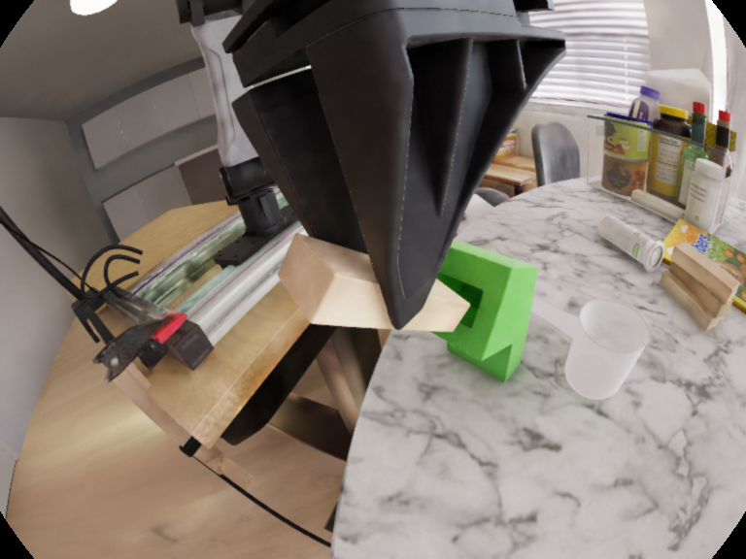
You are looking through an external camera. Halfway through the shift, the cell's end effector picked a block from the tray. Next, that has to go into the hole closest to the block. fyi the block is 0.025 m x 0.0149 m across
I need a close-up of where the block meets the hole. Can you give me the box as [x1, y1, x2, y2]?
[230, 140, 530, 440]
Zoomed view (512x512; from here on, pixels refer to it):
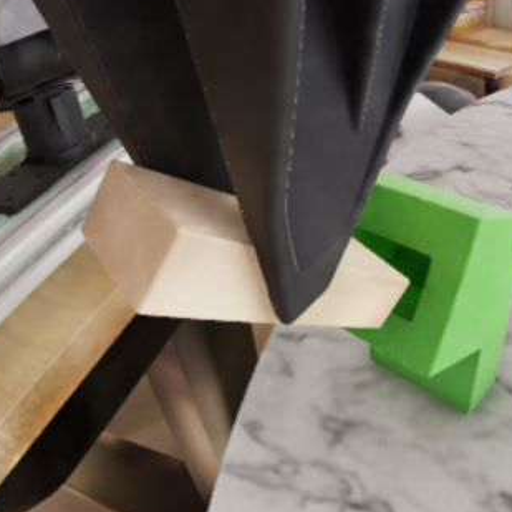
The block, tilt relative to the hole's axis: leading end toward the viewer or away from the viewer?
away
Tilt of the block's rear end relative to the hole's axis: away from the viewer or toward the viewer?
toward
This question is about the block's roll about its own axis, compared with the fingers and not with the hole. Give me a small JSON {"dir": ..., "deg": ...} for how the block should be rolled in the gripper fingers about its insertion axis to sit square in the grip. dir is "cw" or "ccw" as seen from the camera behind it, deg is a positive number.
{"dir": "ccw", "deg": 12}
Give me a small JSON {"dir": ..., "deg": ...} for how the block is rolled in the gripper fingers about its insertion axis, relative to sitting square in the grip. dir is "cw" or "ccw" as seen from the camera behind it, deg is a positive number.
{"dir": "cw", "deg": 12}
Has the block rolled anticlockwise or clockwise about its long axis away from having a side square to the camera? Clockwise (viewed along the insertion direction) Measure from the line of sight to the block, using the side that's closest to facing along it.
clockwise
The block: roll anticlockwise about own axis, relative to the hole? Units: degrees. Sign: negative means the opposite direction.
-12
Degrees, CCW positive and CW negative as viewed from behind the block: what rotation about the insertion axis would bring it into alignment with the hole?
12°
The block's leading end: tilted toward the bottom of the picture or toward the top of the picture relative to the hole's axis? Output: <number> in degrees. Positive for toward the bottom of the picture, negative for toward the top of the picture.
10
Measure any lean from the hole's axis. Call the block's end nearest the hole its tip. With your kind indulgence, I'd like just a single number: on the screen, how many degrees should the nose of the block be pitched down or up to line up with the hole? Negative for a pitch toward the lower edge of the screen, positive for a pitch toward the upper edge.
+10°
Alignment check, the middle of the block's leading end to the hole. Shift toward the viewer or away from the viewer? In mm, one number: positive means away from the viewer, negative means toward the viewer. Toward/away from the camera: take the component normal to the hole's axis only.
1.9
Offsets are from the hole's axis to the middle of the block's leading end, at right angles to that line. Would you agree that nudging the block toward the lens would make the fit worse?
Yes
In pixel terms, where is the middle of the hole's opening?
(379, 271)
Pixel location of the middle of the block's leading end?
(362, 278)
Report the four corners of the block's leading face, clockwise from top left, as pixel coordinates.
(344, 230), (411, 281), (380, 329), (317, 275)
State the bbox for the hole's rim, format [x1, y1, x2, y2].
[332, 222, 432, 323]
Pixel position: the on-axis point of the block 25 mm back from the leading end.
(307, 267)
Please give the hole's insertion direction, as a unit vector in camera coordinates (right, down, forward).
[0.74, -0.04, 0.67]
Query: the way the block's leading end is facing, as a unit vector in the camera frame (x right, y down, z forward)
[0.67, 0.16, 0.72]
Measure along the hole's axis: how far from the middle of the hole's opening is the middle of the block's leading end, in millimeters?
11.6 mm
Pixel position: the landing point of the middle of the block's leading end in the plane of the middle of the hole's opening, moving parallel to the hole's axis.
(385, 274)
